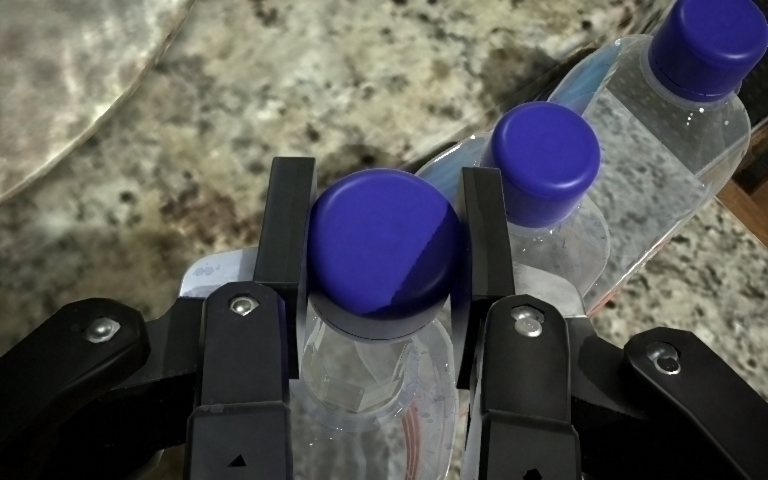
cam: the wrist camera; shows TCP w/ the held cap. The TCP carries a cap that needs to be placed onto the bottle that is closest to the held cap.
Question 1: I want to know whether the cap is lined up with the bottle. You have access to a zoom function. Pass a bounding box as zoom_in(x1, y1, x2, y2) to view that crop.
zoom_in(190, 170, 500, 480)
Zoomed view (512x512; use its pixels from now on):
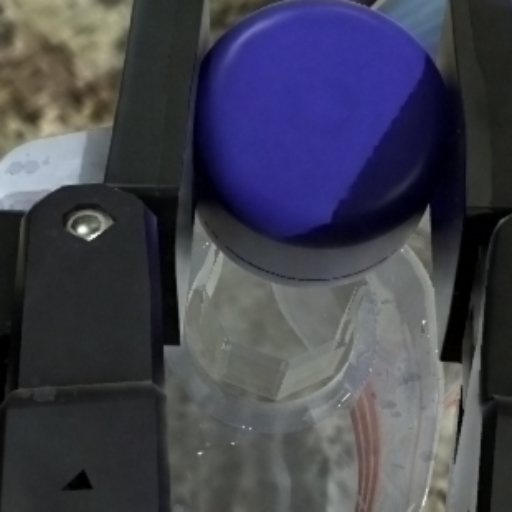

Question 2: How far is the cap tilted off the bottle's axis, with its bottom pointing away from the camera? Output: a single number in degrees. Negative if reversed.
3

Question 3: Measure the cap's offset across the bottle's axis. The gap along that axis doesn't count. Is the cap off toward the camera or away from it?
away

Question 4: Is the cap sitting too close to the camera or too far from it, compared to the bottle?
Too far

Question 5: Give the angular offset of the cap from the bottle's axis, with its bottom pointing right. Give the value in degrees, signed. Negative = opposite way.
1

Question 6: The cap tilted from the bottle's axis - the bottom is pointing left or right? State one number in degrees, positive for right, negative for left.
1
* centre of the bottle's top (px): (282, 285)
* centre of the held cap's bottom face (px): (308, 171)
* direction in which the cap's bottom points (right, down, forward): [-0.08, 0.37, 0.93]

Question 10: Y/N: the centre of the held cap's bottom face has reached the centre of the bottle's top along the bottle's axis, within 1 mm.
no
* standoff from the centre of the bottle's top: 28 mm
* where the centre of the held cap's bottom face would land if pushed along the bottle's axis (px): (287, 247)
